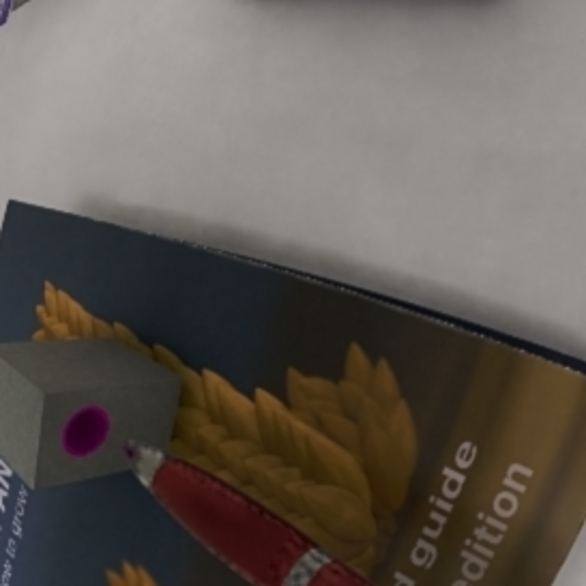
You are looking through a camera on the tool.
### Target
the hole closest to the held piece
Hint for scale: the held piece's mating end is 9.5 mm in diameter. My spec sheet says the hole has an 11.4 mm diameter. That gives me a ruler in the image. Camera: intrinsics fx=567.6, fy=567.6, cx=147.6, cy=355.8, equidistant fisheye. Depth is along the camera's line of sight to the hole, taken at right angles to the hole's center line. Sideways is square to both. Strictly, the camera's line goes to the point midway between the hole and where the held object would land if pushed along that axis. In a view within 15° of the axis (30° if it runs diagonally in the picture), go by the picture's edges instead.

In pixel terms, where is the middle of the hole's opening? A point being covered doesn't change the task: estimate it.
(86, 431)

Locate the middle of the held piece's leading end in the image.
(128, 447)

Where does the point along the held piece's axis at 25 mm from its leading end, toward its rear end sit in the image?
(199, 500)

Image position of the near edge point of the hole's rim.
(72, 421)

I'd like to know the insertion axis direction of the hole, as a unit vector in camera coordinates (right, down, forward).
[-0.62, -0.34, 0.71]

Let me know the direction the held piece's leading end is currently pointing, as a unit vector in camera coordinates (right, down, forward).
[-0.58, -0.31, 0.75]

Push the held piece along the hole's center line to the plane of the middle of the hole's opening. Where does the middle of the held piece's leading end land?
(96, 422)

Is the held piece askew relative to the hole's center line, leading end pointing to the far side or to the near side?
far side

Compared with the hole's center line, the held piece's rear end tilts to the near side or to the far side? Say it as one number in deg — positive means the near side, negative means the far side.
3.6
